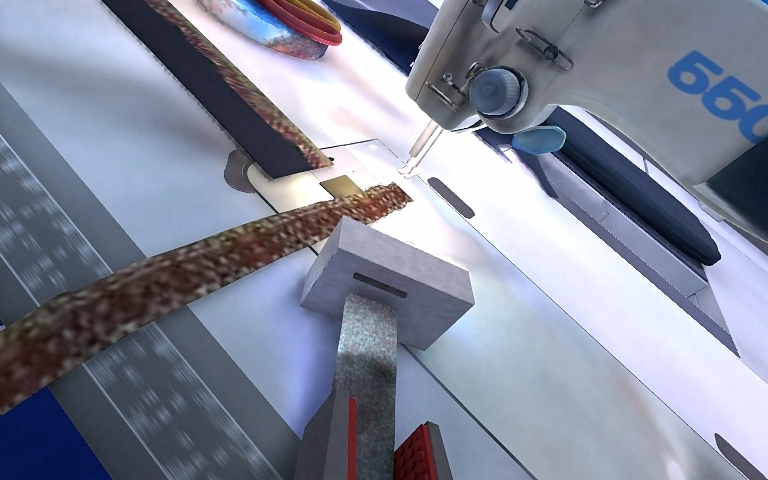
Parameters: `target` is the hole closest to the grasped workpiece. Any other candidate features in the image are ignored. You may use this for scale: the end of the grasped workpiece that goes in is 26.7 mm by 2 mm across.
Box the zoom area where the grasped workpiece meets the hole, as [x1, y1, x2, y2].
[290, 200, 570, 480]
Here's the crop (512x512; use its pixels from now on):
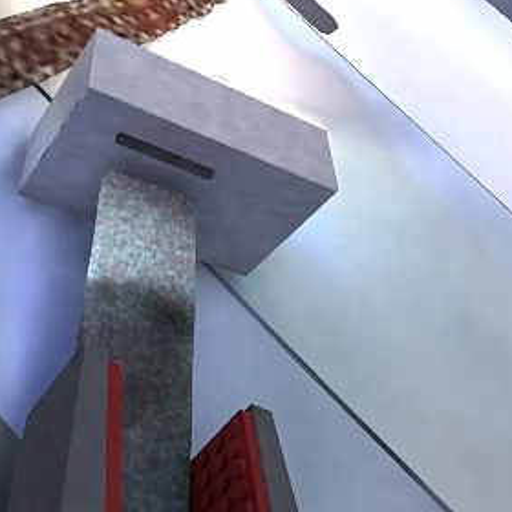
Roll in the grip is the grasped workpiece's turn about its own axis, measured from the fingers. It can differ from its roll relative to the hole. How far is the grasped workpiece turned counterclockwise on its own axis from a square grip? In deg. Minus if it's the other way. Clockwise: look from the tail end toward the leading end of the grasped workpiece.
+6
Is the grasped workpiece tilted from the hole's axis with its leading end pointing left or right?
right
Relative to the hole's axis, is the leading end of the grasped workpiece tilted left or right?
right
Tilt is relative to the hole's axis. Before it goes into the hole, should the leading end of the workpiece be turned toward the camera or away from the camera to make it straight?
away
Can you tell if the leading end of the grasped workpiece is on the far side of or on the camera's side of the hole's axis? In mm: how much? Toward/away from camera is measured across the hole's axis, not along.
far side, 5.5 mm
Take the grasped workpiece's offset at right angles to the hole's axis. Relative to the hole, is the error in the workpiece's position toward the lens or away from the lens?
Away from the lens
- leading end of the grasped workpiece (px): [151, 184]
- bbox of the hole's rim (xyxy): [115, 134, 215, 178]
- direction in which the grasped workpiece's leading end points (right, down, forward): [0.05, -0.67, 0.74]
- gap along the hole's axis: 4.5 mm
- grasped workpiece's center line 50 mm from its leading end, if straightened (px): [142, 369]
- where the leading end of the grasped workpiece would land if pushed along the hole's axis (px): [151, 171]
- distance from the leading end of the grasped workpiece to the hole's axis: 6.6 mm
